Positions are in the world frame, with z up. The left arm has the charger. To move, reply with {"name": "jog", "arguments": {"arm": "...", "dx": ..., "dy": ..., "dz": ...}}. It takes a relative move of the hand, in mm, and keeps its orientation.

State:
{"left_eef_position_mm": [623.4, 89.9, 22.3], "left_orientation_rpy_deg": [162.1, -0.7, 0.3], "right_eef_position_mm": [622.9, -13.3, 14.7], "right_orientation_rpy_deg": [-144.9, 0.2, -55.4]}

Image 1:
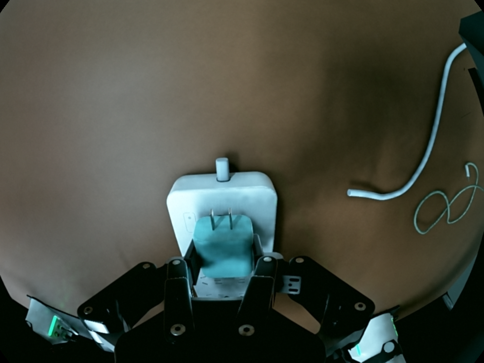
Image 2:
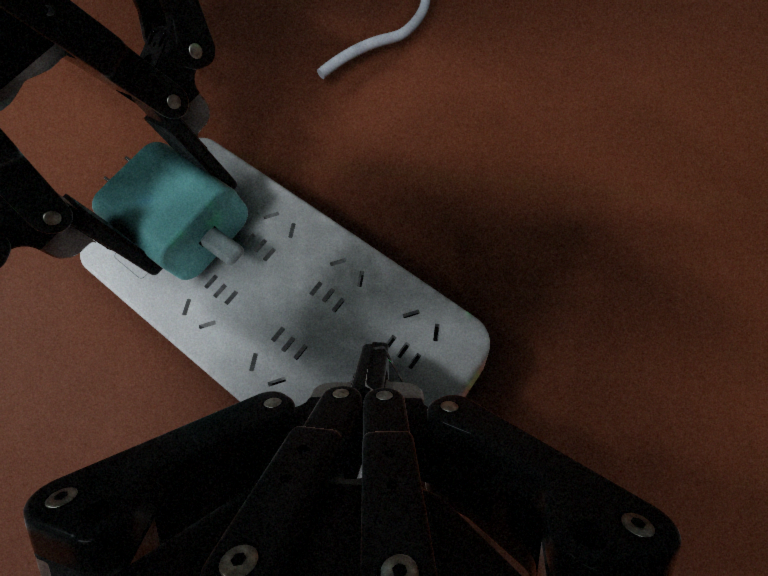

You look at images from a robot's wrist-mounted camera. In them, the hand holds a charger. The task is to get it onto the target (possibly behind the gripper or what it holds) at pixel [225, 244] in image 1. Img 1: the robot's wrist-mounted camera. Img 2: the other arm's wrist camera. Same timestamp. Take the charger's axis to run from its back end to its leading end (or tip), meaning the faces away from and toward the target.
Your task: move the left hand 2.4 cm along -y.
{"name": "jog", "arguments": {"arm": "left", "dx": 0.0, "dy": -24.0, "dz": 0.0}}
